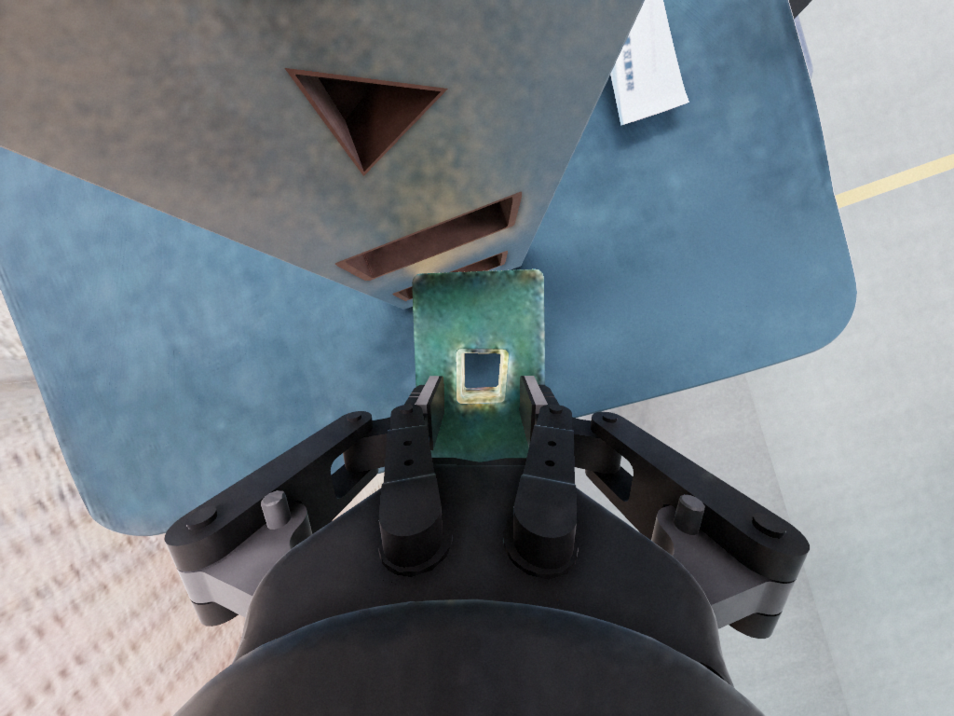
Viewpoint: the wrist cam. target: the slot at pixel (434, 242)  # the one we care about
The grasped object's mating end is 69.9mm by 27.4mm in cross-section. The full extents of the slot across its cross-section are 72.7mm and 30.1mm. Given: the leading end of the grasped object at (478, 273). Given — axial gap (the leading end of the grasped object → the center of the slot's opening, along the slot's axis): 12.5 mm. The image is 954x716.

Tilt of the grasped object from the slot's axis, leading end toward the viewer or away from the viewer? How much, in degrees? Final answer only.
5 degrees toward
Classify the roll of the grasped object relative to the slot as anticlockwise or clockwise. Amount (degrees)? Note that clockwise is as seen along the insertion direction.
1 degree anticlockwise
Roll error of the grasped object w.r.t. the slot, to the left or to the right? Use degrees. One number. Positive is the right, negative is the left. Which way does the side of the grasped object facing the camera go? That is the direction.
-1
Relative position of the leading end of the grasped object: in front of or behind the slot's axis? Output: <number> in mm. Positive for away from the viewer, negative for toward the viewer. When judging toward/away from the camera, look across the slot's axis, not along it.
33.2
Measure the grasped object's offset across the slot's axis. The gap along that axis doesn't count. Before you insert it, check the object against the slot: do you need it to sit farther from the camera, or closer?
Closer
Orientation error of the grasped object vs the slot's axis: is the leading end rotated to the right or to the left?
right
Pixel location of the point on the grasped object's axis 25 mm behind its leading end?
(479, 318)
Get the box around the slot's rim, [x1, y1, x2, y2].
[343, 196, 513, 278]
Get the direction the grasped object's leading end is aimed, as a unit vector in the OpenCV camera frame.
[-0.02, -0.99, -0.14]
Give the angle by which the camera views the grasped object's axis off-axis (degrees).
82
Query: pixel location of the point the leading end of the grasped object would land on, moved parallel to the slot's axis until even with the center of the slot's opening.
(470, 252)
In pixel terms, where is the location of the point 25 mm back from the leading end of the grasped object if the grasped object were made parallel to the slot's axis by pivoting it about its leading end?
(493, 315)
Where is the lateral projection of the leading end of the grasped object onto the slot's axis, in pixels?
(443, 268)
